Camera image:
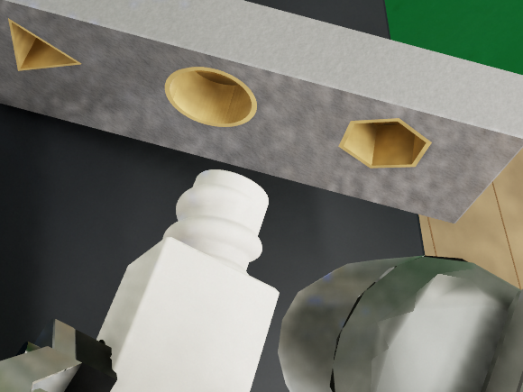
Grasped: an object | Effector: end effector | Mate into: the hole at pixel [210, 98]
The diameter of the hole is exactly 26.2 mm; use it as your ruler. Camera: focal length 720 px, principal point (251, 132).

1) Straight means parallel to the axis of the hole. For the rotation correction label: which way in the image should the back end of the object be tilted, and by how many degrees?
Right, 5°
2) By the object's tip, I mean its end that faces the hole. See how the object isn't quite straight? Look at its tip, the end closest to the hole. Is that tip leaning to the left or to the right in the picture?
Right
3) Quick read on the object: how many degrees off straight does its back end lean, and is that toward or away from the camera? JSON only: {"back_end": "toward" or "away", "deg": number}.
{"back_end": "away", "deg": 3}
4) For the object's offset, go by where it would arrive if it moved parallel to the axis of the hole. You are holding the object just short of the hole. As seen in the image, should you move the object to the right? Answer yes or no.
No
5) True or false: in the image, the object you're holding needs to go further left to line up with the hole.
True
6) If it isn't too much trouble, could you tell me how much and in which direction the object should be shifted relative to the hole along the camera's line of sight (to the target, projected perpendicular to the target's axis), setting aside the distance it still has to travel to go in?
17.2 mm away from the camera
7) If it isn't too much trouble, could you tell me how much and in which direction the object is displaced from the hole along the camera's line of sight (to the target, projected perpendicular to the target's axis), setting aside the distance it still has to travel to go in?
17.2 mm toward the camera
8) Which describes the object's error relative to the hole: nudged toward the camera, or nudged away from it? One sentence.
It's nudged toward the camera.
